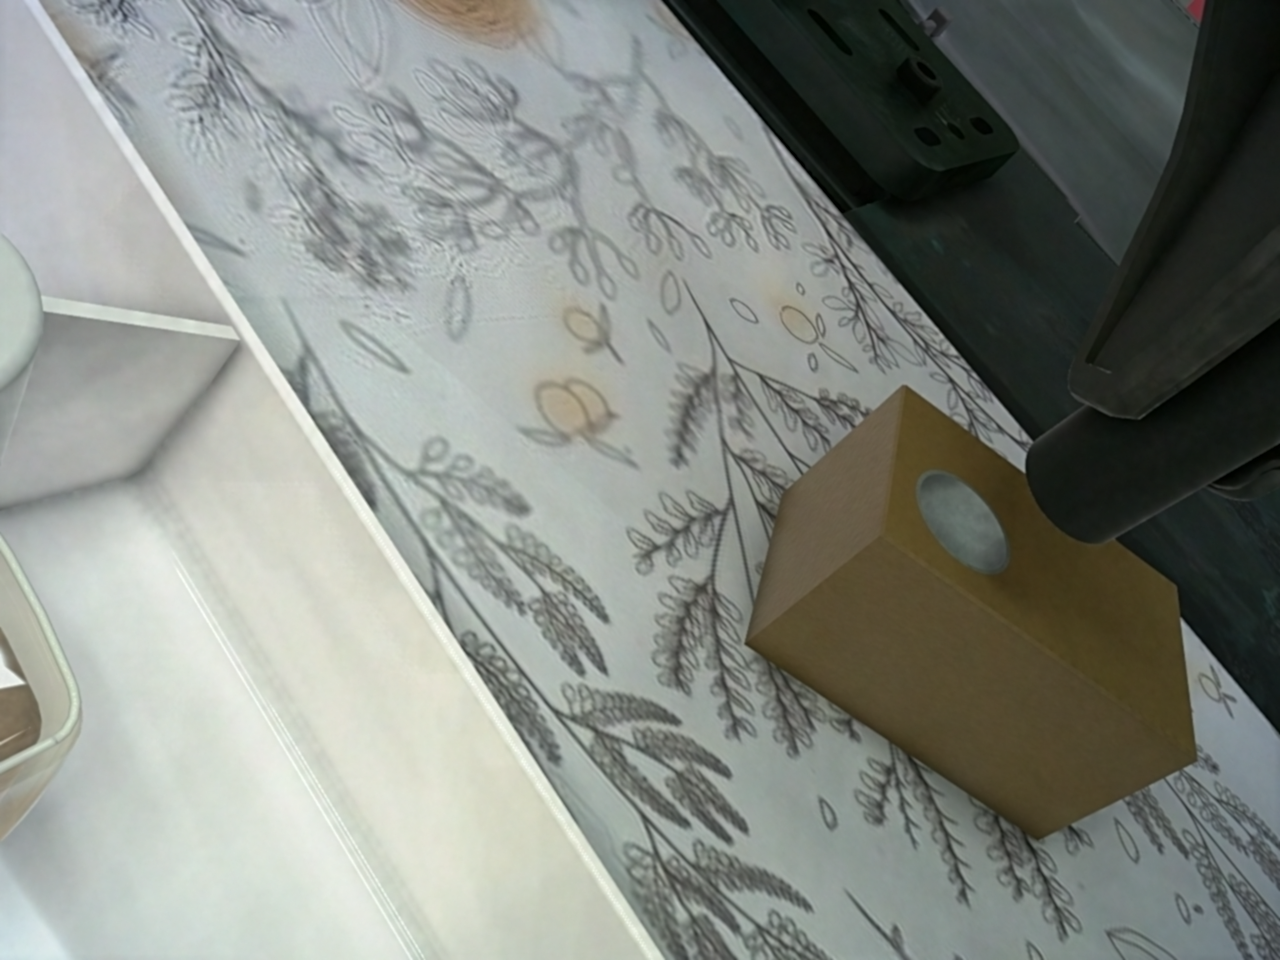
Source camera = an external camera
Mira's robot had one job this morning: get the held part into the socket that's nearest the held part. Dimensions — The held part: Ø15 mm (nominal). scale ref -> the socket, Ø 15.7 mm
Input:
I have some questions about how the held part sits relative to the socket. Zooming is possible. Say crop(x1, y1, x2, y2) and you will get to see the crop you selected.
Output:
crop(680, 280, 1280, 880)
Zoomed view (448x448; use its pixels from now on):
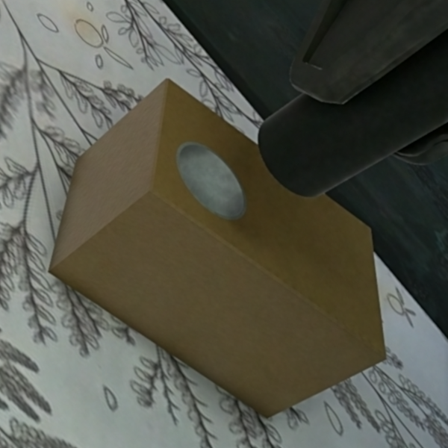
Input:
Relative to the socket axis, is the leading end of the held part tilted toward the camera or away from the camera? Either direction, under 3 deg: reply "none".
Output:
Away
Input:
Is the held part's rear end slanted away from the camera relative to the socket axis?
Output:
No
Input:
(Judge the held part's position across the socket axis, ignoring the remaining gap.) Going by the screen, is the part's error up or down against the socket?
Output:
The error is down on the screen.
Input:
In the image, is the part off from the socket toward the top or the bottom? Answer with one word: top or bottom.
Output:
bottom
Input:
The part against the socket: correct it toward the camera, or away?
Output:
away
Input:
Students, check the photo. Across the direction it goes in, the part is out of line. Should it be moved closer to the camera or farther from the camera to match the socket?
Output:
Farther
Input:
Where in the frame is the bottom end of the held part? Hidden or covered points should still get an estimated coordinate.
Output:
(293, 156)
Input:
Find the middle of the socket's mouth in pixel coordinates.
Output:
(211, 179)
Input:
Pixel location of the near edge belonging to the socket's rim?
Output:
(193, 192)
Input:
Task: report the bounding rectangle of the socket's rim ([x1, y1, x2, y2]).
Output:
[179, 144, 243, 216]
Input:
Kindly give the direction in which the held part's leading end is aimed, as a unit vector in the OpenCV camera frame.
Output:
[-0.43, 0.46, 0.78]
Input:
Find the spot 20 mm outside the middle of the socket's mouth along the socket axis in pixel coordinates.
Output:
(294, 117)
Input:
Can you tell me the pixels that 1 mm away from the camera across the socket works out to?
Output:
2.7
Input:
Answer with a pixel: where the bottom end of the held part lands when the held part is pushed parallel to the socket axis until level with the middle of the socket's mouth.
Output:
(213, 214)
